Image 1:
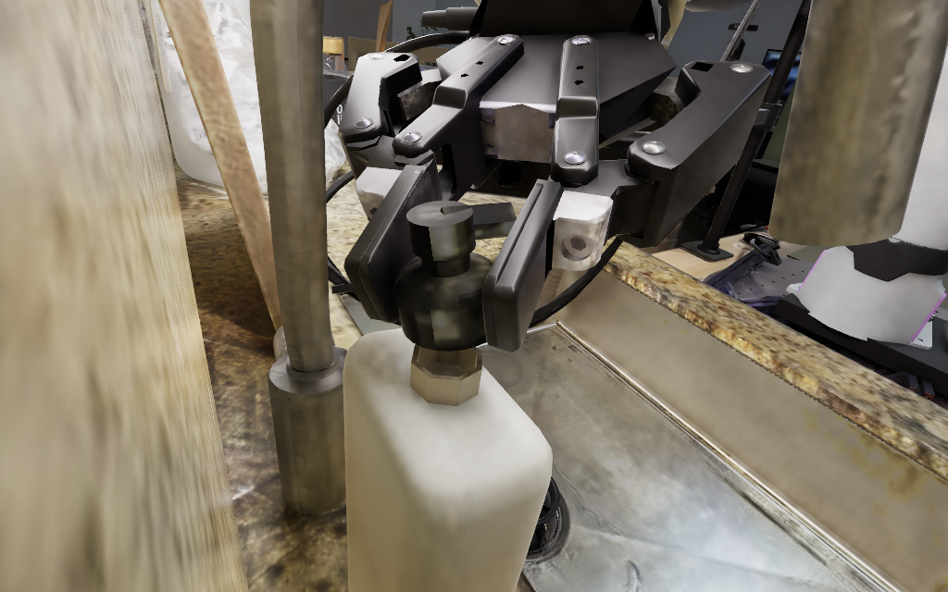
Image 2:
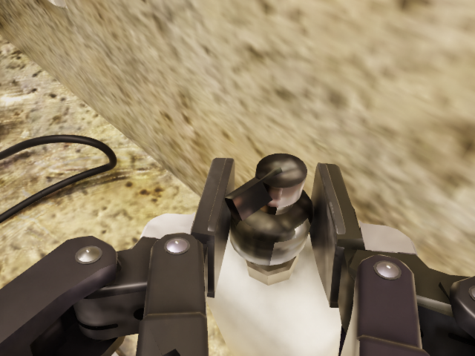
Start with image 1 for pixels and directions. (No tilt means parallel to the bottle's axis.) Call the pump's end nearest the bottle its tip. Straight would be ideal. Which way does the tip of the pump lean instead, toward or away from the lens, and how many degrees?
Away from the lens, 6°
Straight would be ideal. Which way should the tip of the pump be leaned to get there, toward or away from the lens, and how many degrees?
Toward the lens, 6°
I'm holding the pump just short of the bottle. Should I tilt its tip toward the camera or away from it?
Toward the camera.
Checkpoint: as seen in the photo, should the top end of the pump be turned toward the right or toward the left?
right
